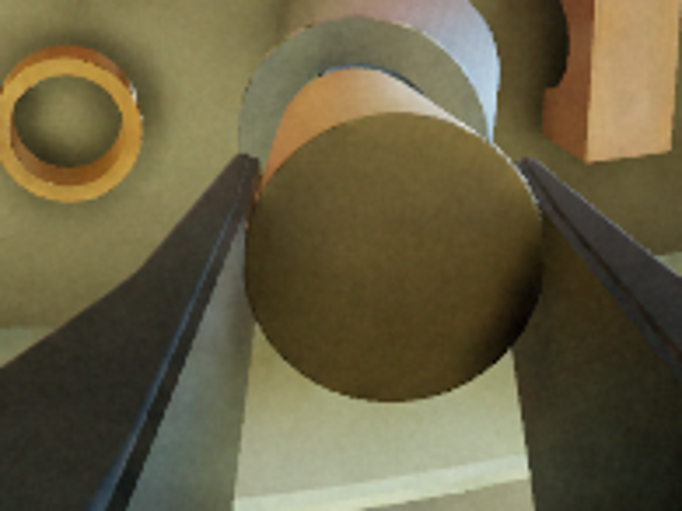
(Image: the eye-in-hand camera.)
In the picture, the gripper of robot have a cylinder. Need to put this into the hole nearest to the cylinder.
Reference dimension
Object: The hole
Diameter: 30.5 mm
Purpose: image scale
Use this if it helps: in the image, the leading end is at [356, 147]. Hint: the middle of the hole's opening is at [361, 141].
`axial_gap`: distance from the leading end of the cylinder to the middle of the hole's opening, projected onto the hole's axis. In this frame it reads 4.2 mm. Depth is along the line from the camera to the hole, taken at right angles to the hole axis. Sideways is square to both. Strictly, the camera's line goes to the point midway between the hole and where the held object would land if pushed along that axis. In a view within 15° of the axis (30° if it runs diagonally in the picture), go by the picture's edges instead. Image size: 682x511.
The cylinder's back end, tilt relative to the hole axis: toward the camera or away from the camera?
toward

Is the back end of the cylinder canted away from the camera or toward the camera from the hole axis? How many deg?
toward, 15.0°

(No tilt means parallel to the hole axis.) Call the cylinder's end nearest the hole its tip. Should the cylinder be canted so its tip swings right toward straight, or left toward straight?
Right
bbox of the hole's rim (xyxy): [282, 63, 441, 216]
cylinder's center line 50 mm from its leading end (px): [372, 193]
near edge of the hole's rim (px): [397, 73]
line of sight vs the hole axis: 19.8°
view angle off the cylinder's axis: 7.6°
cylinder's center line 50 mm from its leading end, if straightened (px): [297, 256]
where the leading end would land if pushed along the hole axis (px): [360, 141]
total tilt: 15.9°
